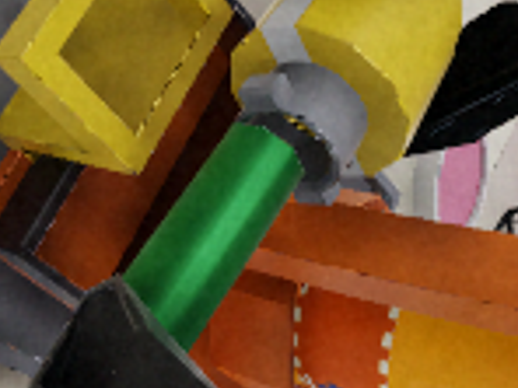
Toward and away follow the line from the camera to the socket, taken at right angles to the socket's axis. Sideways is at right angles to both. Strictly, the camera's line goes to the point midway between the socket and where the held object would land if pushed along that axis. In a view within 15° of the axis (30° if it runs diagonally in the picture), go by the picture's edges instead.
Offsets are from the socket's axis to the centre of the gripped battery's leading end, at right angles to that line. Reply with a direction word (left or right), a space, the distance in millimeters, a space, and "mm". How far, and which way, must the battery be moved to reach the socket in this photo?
right 2.6 mm
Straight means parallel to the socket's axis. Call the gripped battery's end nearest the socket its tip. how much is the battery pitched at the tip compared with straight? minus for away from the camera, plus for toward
+8°
